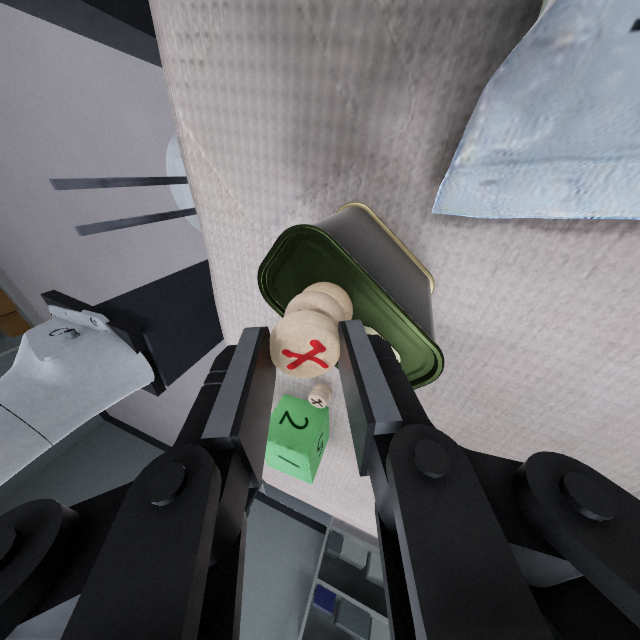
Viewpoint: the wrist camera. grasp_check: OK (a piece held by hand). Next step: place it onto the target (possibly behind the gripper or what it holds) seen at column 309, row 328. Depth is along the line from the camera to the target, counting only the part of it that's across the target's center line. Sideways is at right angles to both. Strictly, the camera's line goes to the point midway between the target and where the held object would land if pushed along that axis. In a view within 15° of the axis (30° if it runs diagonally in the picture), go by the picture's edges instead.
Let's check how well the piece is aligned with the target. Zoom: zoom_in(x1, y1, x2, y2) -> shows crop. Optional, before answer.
zoom_in(230, 250, 350, 370)
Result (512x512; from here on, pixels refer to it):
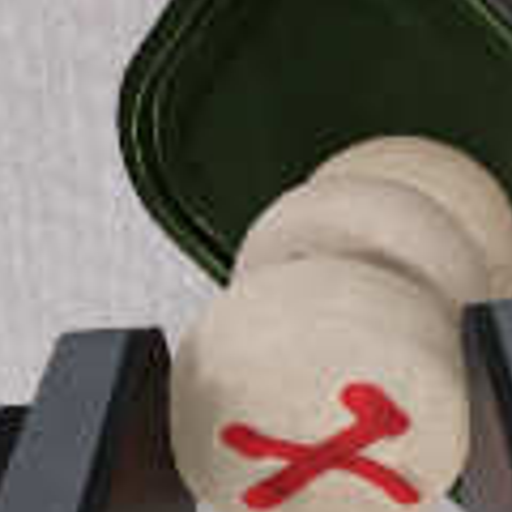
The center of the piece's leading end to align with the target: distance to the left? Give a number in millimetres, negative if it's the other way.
0.4
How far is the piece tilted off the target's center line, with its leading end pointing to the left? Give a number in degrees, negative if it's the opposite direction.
21
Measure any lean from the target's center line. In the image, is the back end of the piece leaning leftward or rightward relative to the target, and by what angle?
Rightward, 21°
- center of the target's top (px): (339, 333)
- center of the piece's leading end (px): (321, 368)
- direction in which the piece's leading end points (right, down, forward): [-0.07, -0.56, 0.83]
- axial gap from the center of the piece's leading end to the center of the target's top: 5.6 mm
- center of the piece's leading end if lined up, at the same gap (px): (314, 368)
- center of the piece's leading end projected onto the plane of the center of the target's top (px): (345, 332)
